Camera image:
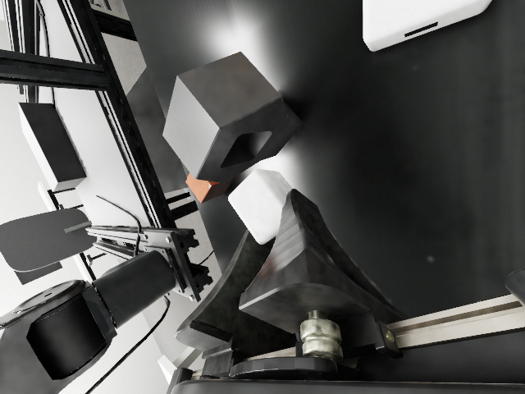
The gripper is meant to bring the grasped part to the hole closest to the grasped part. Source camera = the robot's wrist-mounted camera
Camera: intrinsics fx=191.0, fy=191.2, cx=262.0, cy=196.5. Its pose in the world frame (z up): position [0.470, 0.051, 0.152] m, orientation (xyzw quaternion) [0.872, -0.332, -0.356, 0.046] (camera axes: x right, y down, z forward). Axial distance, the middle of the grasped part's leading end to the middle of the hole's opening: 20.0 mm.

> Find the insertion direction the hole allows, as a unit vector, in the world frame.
[0.00, 1.00, 0.00]
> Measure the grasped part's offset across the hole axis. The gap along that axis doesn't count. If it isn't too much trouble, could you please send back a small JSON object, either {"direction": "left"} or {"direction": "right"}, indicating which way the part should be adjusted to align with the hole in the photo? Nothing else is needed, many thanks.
{"direction": "right"}
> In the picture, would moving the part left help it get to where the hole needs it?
No
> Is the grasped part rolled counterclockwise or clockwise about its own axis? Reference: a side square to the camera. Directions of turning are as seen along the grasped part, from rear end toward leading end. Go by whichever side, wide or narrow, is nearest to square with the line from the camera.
Counterclockwise
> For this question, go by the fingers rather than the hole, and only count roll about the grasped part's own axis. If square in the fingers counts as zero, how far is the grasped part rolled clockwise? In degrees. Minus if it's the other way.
9
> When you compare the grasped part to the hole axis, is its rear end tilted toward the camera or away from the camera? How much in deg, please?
Toward, 4°
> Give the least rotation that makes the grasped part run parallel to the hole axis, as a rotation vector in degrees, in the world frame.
[4, 0, -1]
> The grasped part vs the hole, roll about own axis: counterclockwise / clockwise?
Clockwise
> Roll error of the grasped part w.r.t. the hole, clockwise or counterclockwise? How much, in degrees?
Clockwise, 18°
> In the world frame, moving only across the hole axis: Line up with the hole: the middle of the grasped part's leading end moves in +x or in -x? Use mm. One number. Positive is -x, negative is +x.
-8
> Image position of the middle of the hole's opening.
(247, 149)
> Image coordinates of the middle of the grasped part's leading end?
(253, 182)
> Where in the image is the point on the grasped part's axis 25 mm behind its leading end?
(277, 214)
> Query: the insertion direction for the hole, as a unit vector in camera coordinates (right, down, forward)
[-0.61, -0.77, 0.16]
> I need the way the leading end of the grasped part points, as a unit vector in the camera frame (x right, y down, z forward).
[-0.58, -0.78, 0.22]
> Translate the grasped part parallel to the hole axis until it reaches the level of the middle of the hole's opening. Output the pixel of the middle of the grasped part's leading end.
(235, 159)
